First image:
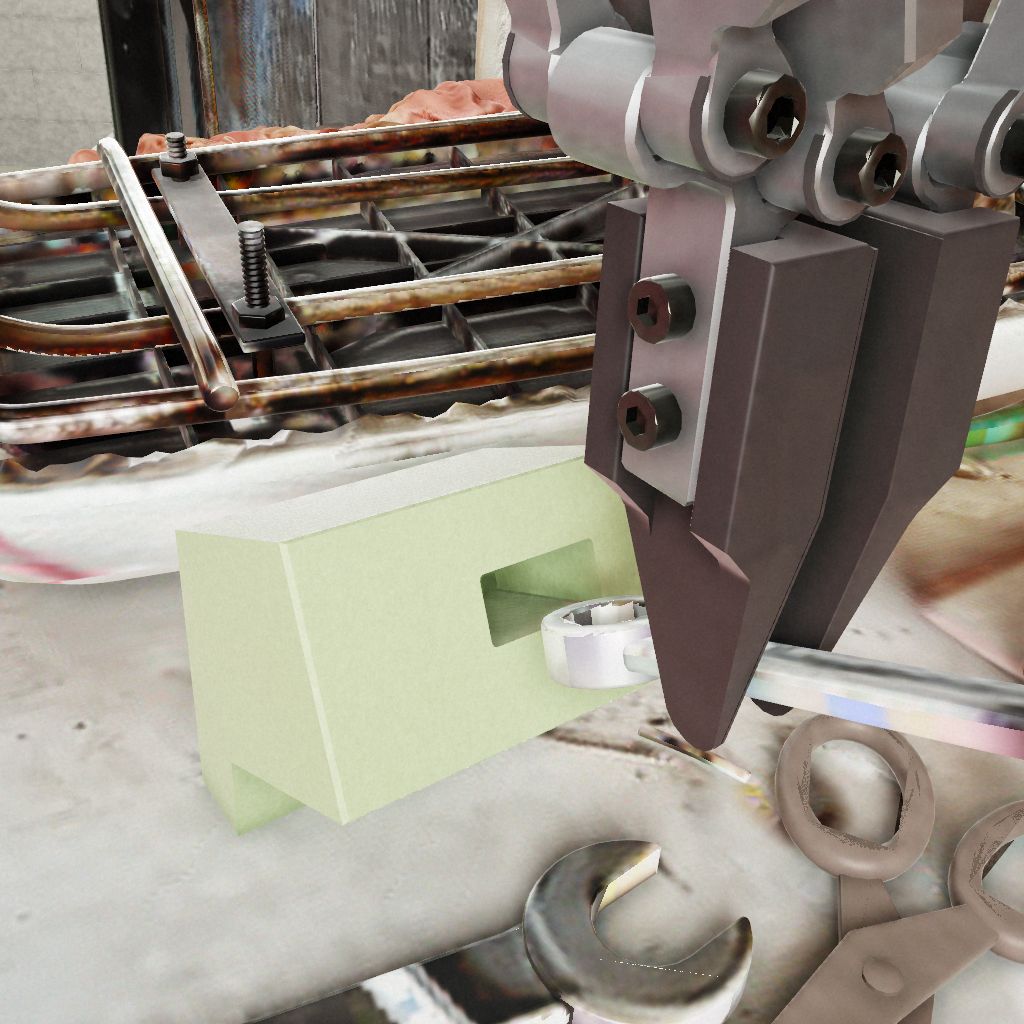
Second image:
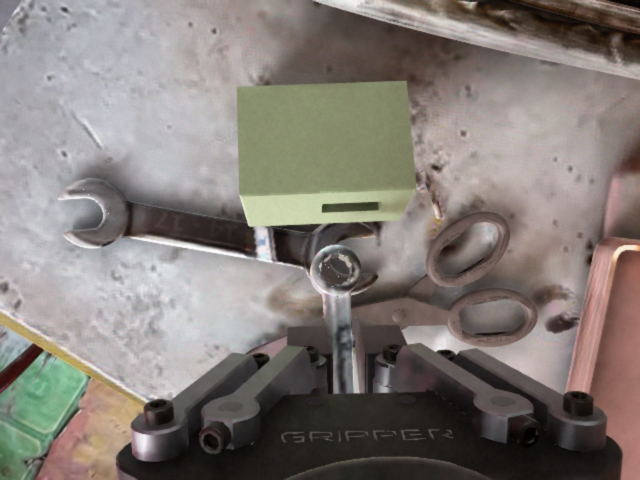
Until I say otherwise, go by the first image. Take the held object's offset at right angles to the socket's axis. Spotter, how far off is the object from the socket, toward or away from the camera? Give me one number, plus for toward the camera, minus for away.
+5 mm

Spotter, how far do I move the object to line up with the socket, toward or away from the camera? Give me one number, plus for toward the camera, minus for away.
-5 mm

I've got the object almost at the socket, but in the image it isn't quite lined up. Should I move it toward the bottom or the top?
top

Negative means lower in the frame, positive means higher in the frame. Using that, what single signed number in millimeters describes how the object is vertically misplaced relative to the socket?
-5 mm

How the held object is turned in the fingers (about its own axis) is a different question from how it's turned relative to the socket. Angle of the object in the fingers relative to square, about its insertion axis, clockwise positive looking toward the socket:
+3°

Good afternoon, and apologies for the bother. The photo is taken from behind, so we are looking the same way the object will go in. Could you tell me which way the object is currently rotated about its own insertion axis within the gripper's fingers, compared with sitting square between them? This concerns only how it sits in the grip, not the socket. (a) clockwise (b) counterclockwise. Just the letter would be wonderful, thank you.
a

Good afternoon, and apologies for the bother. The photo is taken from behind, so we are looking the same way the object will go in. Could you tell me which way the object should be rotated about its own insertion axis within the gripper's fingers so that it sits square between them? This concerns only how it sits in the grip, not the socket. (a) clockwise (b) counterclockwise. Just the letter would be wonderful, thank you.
b

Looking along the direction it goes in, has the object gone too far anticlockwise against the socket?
No

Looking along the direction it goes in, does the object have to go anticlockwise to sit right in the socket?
Yes

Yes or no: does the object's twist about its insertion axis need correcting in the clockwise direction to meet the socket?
No
